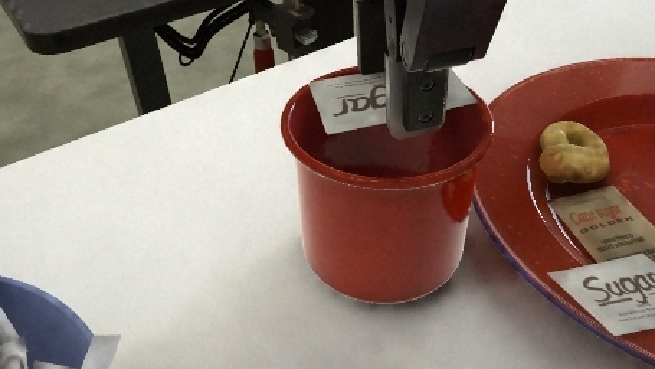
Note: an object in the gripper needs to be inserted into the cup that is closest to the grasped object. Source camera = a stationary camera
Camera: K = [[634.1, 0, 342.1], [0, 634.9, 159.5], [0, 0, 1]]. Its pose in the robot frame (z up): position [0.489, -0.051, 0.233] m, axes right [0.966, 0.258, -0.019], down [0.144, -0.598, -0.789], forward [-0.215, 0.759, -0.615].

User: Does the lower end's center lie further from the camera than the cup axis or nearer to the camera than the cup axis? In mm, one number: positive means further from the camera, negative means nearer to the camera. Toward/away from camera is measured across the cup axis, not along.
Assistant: -4.6

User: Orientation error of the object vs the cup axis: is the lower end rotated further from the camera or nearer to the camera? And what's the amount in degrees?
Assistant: Further, 1°

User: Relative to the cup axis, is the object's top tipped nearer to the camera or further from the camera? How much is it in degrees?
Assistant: Nearer, 1°

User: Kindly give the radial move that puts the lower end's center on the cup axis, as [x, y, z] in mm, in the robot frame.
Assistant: [0.6, 4.8, 0.0]

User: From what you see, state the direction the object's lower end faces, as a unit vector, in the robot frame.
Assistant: [0.06, 0.03, -1.00]

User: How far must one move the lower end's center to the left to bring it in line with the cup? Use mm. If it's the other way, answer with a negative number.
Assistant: -1.5

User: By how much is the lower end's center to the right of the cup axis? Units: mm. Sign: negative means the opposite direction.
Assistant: -1.5

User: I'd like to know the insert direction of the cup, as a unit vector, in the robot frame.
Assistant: [0.00, 0.00, -1.00]

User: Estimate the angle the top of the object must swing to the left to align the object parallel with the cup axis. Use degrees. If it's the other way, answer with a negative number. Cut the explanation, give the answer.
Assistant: -4
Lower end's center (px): (383, 96)
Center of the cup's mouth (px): (386, 115)
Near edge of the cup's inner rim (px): (385, 177)
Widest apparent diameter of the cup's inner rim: 197 px
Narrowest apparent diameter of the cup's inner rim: 110 px
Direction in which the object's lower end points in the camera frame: [0.09, 0.78, 0.62]
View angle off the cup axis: 56°
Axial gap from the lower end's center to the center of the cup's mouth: 12.6 mm
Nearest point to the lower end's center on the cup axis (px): (387, 90)
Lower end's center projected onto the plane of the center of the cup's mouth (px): (383, 121)
